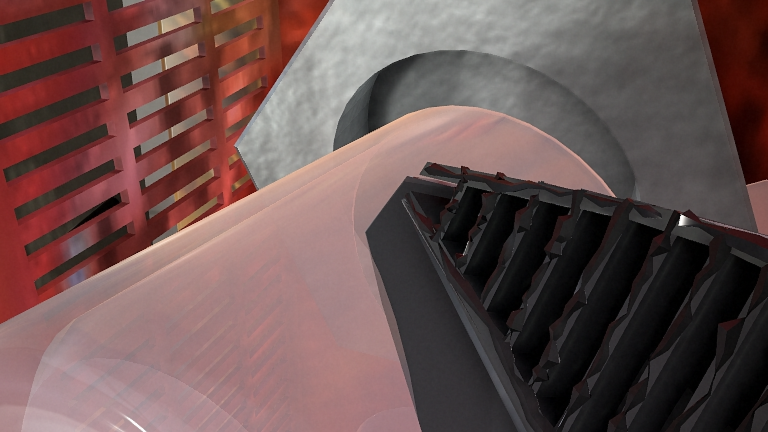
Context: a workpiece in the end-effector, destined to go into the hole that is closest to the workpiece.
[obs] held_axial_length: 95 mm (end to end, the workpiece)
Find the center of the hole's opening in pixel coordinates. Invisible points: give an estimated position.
(480,198)

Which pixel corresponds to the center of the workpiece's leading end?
(487,265)

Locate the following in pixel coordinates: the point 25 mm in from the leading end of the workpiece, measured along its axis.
(434,315)

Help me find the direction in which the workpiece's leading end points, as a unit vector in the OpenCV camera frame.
[0.47, -0.27, 0.84]

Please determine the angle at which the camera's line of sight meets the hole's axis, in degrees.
27

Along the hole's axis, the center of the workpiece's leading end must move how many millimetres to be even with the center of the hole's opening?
17.0 mm

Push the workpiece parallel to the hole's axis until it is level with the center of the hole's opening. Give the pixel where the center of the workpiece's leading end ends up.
(498,224)

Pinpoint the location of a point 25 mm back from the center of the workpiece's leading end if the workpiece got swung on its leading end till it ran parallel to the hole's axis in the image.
(466,342)

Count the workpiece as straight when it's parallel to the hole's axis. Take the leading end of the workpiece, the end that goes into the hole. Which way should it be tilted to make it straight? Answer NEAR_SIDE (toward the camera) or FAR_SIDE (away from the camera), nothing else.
NEAR_SIDE

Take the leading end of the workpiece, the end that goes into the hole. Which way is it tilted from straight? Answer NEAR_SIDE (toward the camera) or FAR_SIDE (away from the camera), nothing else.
FAR_SIDE

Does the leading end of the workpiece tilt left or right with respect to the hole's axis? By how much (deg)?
15° right

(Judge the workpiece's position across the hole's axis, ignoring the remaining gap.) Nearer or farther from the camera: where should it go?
nearer

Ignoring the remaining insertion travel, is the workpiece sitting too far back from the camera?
Yes.
